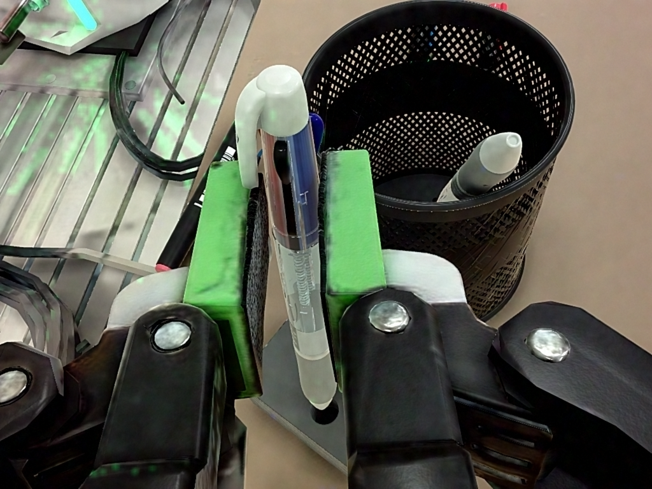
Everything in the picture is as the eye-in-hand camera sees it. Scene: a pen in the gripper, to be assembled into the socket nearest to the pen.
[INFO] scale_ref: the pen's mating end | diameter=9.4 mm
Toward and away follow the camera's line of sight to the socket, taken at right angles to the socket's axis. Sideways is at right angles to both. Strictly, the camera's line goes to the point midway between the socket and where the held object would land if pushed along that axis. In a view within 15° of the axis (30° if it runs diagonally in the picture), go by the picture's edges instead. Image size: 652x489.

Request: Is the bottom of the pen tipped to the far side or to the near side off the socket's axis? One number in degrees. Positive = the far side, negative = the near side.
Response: -1.2

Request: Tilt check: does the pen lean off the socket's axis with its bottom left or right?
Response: Left

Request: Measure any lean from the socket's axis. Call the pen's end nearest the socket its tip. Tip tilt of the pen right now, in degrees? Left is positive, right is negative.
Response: +5.6°

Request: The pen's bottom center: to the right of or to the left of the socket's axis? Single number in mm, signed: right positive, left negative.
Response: -0.1

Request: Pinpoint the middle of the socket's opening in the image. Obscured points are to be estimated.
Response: (324, 409)

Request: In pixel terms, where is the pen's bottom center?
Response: (321, 405)

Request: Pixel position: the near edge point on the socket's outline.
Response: (330, 423)

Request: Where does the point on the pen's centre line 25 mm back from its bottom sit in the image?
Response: (318, 377)

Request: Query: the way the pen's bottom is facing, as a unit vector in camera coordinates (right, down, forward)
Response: [0.04, 0.54, 0.84]

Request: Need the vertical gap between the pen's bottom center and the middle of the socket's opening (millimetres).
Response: 6.5

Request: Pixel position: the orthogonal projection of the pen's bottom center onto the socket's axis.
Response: (321, 404)

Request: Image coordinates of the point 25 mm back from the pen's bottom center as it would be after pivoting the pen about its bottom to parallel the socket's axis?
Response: (311, 382)

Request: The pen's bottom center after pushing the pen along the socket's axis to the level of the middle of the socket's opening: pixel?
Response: (323, 410)

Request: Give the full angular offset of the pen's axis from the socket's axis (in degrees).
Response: 5.7
